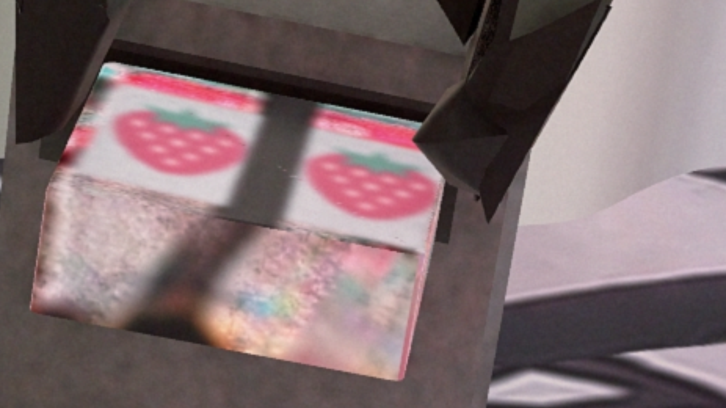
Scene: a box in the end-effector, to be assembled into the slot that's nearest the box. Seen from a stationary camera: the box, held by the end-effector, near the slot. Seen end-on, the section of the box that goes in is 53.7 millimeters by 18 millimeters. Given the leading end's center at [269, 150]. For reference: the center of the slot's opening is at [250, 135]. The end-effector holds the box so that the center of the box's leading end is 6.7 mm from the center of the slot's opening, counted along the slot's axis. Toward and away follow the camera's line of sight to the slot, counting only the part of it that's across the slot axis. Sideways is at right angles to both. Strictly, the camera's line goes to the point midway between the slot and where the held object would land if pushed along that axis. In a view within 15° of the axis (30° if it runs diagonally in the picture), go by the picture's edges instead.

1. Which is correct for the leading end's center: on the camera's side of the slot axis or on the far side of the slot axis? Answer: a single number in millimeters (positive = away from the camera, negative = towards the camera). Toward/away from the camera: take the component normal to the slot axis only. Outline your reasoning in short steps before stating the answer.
Leading end at [269, 150], slot at [250, 135]
Gap along the axis ≈ 6.7 mm
Pushed straight in, it lands at [279, 131]
Its miss has a component of 15.9 px towards the camera
Scale that way ≈ 5.89 px/mm
Offset = 15.9 / 5.89 = 2.7 mm
Answer: -2.7

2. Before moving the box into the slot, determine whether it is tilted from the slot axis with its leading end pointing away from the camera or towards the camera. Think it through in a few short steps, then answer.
Leading end at [269, 150]
50 mm back along its center line: [205, 257]
If it were straight, that would be at [192, 304]
The difference has a component of 45.9 px towards the camera
At about 6.44 px/mm, that's 45.9 / 6.44 = 7.1 mm
Its tail end leans asin(7.1 / 50) = 8° that way, so its leading end points away from the camera
Answer: away
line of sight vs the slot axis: 28°
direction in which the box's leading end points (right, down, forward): [0.16, -0.27, 0.95]
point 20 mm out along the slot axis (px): [221, 191]
